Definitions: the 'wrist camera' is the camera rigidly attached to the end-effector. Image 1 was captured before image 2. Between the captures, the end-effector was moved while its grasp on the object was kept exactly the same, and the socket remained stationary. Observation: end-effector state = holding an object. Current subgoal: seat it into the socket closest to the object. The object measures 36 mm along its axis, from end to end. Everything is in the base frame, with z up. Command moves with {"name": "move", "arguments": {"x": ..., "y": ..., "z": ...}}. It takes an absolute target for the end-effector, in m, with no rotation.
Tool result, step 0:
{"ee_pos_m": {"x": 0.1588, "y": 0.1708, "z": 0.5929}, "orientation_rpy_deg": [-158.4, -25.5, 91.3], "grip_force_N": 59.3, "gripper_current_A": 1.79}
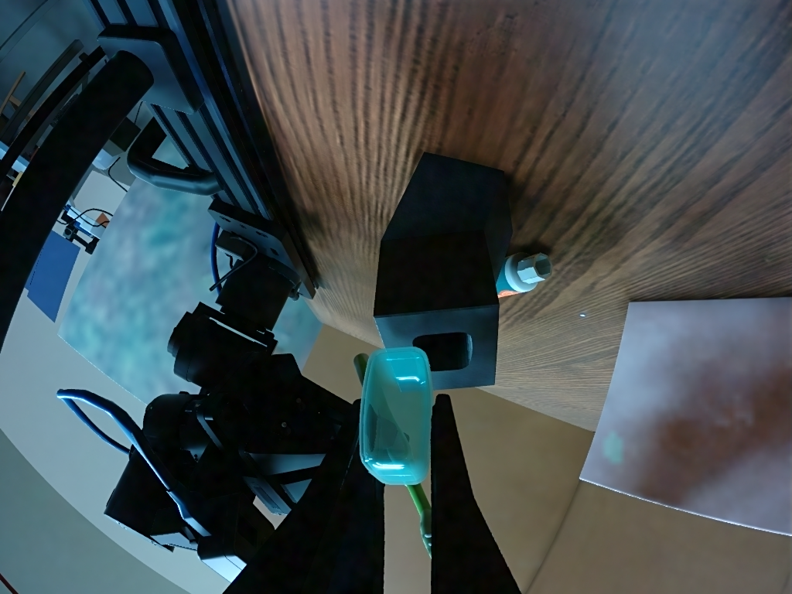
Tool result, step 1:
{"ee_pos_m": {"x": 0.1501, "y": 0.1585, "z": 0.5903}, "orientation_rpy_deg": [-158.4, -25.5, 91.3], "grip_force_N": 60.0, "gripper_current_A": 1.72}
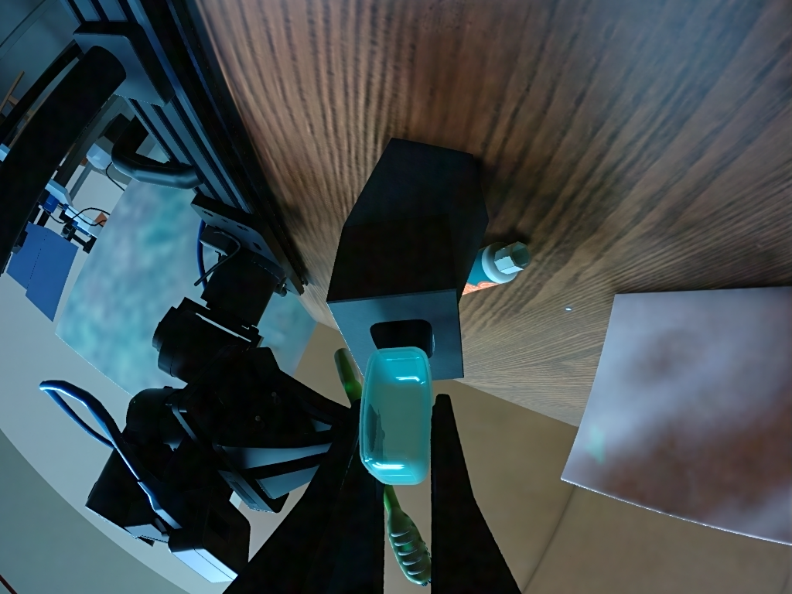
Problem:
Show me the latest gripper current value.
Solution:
1.72 A

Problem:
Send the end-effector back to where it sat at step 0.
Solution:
{"name": "move", "arguments": {"x": 0.1588, "y": 0.1708, "z": 0.5929}}
